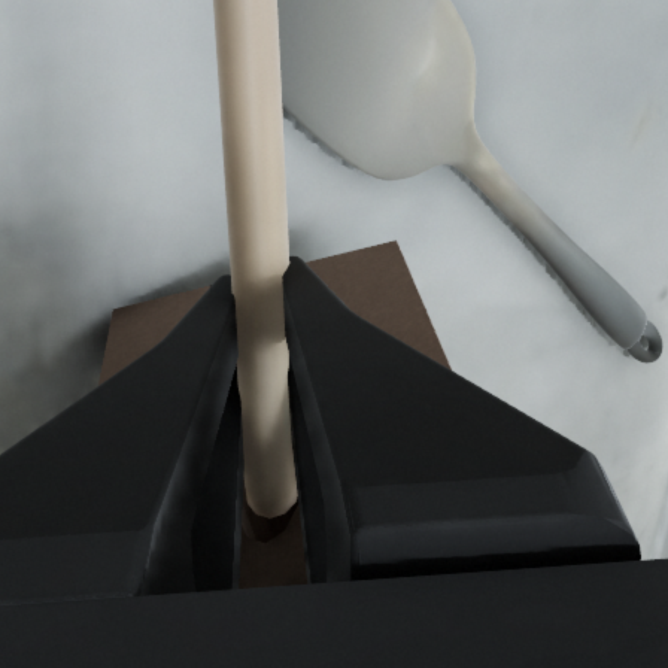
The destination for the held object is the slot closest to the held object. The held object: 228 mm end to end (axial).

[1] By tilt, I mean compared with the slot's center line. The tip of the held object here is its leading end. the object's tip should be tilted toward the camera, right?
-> no
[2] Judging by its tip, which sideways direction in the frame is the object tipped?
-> Left
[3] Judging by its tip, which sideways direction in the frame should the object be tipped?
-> Right
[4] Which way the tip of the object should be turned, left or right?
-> It should be turned to the right.
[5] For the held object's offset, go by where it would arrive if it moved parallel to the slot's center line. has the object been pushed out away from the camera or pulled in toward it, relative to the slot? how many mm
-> pulled in toward the camera, 5.2 mm
